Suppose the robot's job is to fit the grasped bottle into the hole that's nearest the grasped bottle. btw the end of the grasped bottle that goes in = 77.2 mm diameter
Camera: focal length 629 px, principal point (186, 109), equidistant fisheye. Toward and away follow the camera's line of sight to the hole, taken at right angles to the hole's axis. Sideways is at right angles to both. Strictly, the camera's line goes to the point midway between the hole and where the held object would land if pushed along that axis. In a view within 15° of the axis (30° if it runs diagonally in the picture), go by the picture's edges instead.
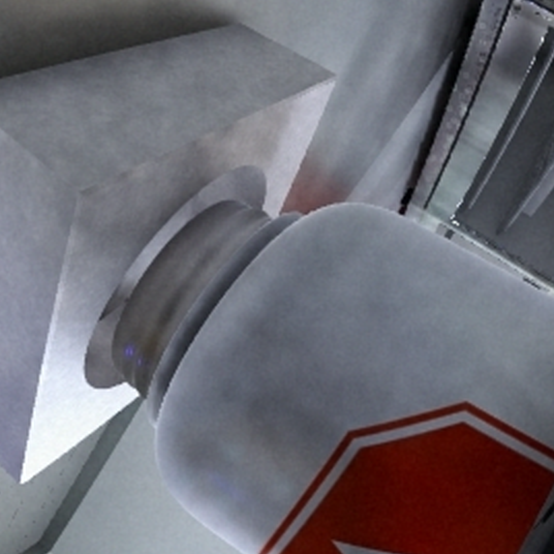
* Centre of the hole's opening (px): (183, 283)
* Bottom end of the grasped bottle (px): (184, 290)
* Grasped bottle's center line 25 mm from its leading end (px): (259, 341)
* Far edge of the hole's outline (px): (210, 304)
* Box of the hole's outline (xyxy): [83, 165, 266, 389]
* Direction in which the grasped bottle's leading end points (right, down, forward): [-0.77, -0.42, 0.49]
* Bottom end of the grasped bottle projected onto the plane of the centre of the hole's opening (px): (173, 282)
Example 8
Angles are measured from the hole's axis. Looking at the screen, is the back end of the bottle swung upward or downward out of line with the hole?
upward
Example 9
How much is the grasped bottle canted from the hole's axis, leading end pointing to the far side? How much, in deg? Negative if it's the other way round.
4
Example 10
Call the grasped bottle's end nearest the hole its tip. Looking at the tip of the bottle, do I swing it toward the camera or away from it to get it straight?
Toward
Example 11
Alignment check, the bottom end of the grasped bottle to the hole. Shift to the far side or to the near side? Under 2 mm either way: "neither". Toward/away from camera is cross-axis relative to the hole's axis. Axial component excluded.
Far side
